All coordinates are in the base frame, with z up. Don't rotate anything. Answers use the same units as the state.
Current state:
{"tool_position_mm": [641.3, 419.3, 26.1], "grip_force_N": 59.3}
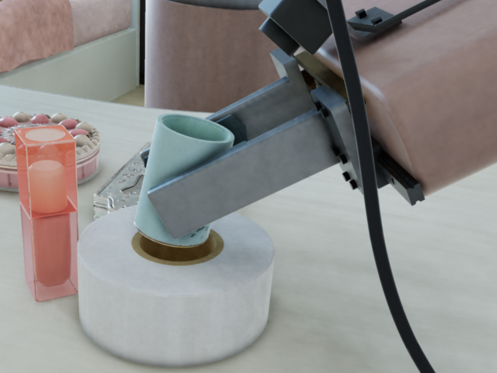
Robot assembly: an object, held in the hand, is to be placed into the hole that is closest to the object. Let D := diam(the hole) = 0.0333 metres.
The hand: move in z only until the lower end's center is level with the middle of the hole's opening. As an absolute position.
[641.3, 419.3, 20.3]

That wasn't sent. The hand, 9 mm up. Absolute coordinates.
[641.3, 419.3, 35.1]
